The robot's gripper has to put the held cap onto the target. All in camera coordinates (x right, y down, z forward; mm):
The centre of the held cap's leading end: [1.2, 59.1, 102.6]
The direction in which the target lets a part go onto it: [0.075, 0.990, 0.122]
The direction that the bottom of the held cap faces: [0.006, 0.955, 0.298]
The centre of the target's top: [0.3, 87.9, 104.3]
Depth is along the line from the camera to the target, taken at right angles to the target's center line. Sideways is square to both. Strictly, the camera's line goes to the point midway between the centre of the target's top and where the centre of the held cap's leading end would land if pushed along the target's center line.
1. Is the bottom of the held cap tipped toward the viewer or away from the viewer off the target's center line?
Away

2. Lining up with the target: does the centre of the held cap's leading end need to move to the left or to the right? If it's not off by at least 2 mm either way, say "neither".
Left

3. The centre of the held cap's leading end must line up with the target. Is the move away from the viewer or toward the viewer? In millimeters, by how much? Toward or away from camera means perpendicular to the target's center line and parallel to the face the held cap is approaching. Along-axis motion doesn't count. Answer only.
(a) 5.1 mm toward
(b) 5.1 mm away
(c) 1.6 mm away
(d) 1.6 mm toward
d

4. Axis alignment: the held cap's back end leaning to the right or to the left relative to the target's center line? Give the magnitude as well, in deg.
Right, 3°
